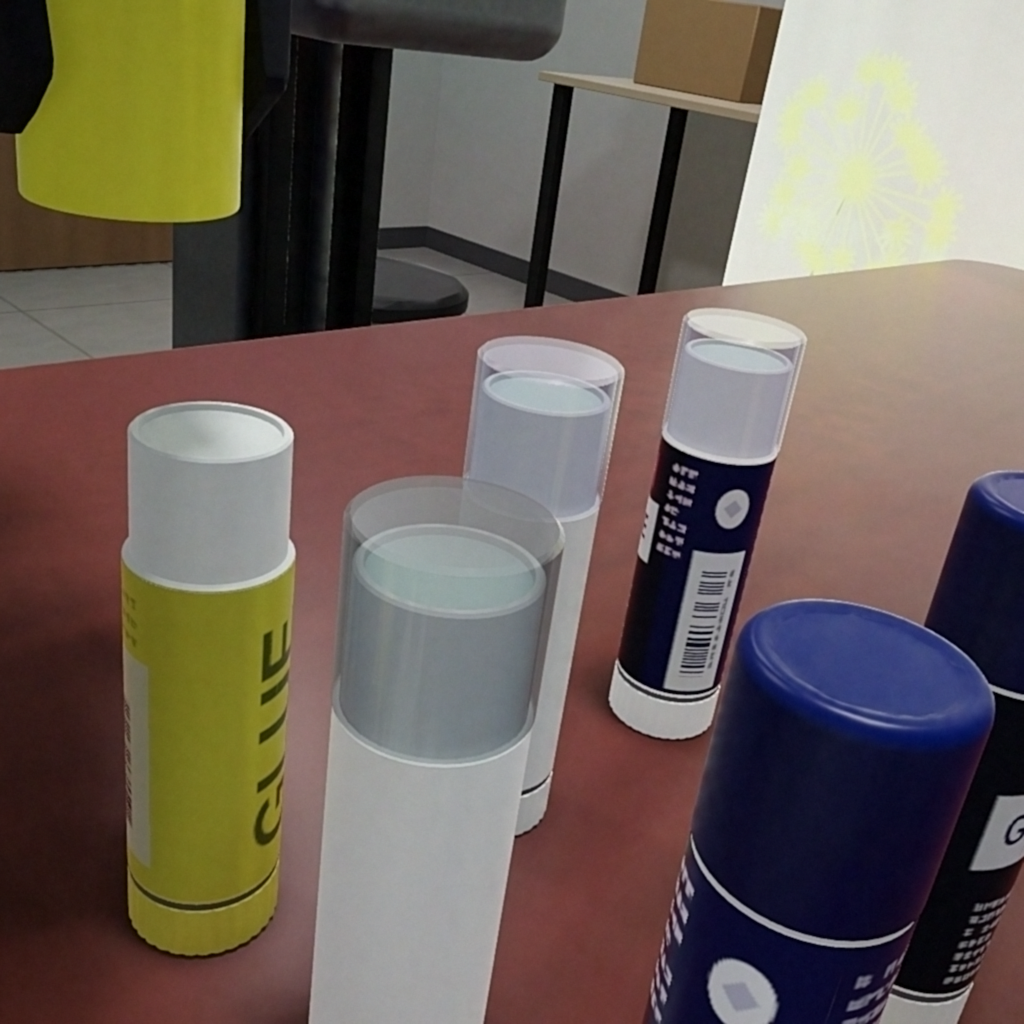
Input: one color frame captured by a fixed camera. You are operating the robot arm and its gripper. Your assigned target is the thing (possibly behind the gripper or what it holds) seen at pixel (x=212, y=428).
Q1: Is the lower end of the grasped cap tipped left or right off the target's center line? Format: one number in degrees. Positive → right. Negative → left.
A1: 0
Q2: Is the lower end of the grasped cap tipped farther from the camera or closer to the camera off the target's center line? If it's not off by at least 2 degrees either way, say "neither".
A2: neither
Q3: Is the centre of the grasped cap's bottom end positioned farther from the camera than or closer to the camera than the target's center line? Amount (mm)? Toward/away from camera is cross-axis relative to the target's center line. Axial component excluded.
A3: 6.3 mm closer
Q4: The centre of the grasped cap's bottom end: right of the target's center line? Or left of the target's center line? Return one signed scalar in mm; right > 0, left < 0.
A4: -9.9
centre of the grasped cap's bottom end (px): [132, 198]
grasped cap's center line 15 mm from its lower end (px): [130, 66]
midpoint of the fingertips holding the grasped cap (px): [148, 115]
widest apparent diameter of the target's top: 165 px
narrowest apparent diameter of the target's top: 59 px
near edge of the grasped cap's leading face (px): [128, 220]
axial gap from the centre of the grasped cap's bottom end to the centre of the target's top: 32.0 mm
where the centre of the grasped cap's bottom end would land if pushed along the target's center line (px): [135, 444]
